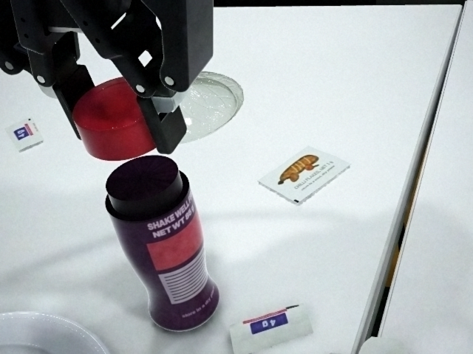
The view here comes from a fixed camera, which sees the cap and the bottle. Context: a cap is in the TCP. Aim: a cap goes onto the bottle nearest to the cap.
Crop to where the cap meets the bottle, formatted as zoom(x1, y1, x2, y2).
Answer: zoom(70, 80, 230, 240)
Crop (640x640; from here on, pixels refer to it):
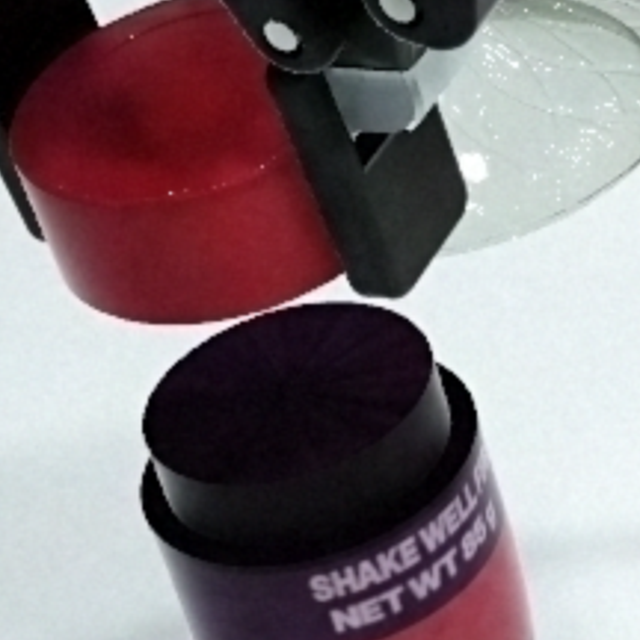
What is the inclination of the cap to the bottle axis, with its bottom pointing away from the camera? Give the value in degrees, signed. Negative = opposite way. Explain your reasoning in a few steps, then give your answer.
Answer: Bottom at (238, 207)
20 mm back along its center line: (193, 83)
If it were straight, that would be at (195, 79)
The difference has a component of 3.6 px nearer to the camera
At about 3.61 px/mm, that's 3.6 / 3.61 = 1.0 mm
Its back end leans asin(1.0 / 20) = 3° that way, so its bottom points further from the camera
=> +3
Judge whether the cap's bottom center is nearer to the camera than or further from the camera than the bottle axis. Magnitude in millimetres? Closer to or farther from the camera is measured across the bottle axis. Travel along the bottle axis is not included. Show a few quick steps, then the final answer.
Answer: Bottom at (238, 207), bottle at (287, 389)
Gap along the axis ≈ 32.7 mm
Pushed straight on, it lands at (303, 399)
Its miss has a component of 14.9 px nearer to the camera
Scale that way ≈ 3.99 px/mm
Offset = 14.9 / 3.99 = 3.7 mm
=> Nearer, 3.7 mm
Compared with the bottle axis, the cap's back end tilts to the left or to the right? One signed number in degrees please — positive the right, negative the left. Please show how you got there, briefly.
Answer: Bottom at (238, 207)
20 mm back along its center line: (193, 83)
If it were straight, that would be at (195, 79)
The difference has a component of 3.6 px to the left
At about 7.89 px/mm, that's 3.6 / 7.89 = 0.5 mm
Its back end leans asin(0.5 / 20) = 1° that way, so its bottom points to the right
=> -1
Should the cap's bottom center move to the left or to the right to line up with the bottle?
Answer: Left
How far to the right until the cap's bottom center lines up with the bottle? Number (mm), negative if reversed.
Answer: -1.7
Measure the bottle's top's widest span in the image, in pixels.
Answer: 297 px
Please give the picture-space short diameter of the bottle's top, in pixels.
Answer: 166 px
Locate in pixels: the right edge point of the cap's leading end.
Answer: (415, 147)
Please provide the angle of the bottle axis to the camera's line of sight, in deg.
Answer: 56°
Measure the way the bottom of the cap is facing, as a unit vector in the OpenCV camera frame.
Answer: [0.19, 0.75, 0.63]
